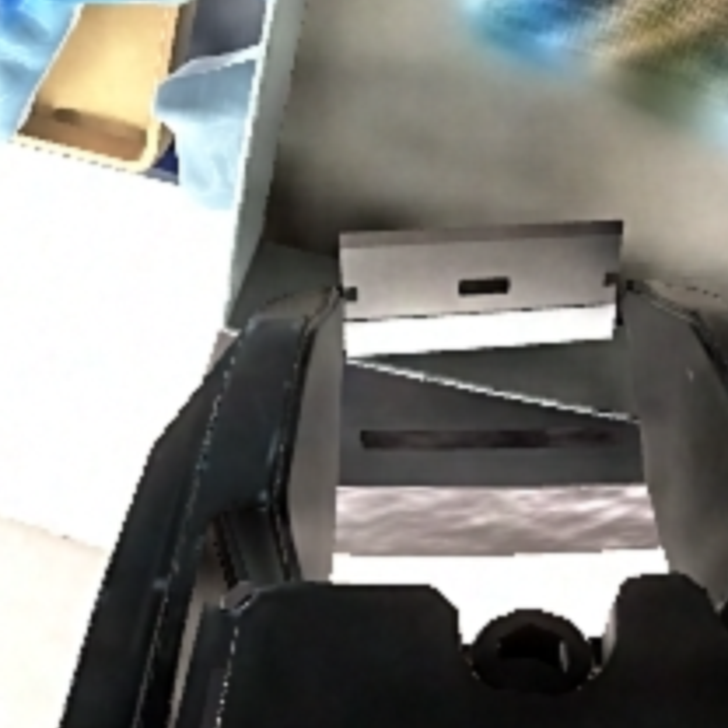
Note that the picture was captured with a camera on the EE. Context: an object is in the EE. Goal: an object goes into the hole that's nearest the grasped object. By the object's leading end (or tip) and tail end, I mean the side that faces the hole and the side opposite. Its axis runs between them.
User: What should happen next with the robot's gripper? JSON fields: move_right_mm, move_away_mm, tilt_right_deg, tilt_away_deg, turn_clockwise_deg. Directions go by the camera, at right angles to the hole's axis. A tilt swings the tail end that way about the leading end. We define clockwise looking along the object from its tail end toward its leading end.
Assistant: {"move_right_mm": 2.2, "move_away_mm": -1.8, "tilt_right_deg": 0, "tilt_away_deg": -6, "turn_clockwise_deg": 7}
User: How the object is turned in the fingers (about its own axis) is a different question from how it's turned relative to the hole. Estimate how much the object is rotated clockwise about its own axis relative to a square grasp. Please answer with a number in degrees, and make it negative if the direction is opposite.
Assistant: -6
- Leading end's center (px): (481, 346)
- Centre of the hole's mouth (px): (492, 439)
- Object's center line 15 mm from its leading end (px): (484, 255)
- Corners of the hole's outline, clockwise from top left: (360, 430), (621, 426), (625, 445), (358, 449)
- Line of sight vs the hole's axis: 42°
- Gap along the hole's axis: 18 mm
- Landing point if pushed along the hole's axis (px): (479, 430)
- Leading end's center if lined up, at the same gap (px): (496, 355)
